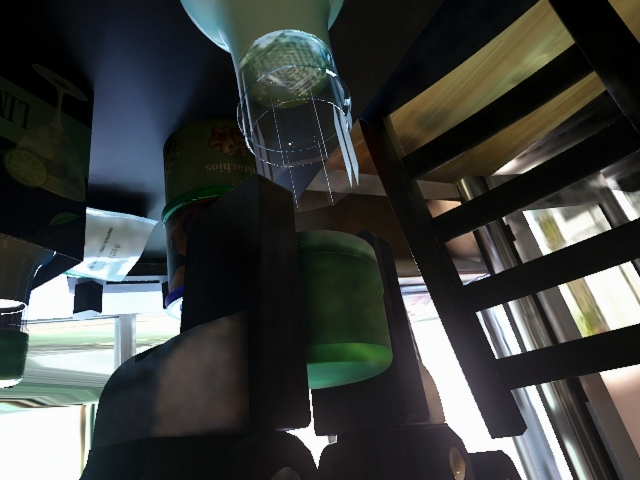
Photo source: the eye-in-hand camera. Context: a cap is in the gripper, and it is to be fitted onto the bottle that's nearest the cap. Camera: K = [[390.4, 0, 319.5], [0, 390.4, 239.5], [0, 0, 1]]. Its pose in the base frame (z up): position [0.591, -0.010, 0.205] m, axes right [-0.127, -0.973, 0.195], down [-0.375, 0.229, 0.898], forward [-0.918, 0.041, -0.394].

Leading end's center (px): (308, 264)
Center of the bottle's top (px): (311, 186)
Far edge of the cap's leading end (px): (314, 290)
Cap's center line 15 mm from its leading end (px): (316, 343)
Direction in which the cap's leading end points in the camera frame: [-0.11, -0.86, 0.49]
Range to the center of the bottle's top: 7.9 cm
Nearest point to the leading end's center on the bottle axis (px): (326, 257)
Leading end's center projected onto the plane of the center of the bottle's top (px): (294, 194)
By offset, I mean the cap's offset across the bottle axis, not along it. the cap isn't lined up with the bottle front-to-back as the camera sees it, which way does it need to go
forward, toward the camera
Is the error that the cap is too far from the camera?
Yes
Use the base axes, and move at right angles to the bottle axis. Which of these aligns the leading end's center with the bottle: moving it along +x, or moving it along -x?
+x
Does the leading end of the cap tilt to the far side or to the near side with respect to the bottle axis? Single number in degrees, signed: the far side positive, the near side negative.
6
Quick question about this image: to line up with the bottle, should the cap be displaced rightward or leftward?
It should be displaced rightward.
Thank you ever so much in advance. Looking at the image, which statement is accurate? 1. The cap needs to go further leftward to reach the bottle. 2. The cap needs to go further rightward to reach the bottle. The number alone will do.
2
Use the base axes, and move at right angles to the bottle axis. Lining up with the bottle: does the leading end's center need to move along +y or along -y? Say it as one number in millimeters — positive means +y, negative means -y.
-3.8
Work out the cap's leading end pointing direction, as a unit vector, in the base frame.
[-0.12, -0.07, -0.99]
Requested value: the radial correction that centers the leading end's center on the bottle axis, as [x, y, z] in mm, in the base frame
[1.4, -3.8, 0.0]
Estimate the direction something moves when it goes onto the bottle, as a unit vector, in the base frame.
[0.00, 0.00, -1.00]
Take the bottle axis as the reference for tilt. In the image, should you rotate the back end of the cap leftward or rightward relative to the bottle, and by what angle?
Rightward, 4°
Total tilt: 8°
